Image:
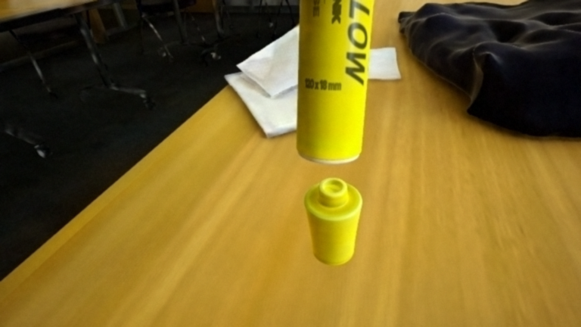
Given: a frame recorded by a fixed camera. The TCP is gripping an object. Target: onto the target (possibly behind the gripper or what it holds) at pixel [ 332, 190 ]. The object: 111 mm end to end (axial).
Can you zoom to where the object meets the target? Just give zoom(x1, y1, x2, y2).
zoom(200, 60, 430, 290)
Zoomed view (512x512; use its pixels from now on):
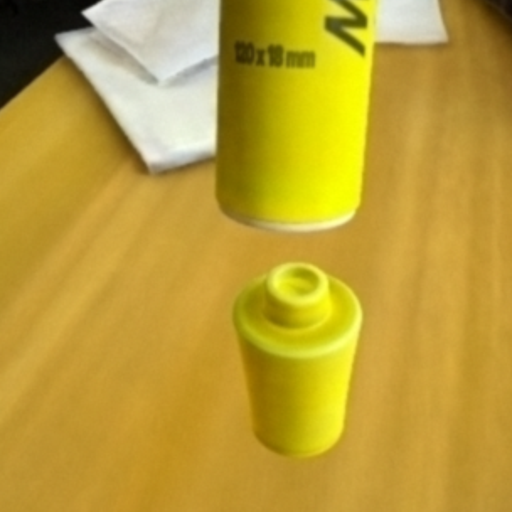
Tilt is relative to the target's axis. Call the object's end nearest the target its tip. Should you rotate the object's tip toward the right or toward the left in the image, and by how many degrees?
Toward the right, 4°
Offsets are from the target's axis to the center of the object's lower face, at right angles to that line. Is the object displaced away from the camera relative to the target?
No
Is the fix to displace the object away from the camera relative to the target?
Yes
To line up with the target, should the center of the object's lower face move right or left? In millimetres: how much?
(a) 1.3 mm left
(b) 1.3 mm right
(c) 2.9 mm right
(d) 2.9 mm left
b
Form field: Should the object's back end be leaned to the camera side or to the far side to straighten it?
The back end should be leaned 14° to the camera side.
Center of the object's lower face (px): [285, 207]
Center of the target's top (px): [295, 290]
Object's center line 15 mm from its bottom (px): [292, 90]
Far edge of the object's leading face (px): [284, 184]
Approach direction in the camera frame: [0.08, 0.81, 0.58]
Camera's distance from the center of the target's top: 10.3 cm
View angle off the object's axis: 70°
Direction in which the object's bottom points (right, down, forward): [-0.01, 0.92, 0.38]
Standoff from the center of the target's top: 15.3 mm
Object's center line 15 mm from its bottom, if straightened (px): [284, 100]
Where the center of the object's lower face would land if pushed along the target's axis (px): [286, 297]
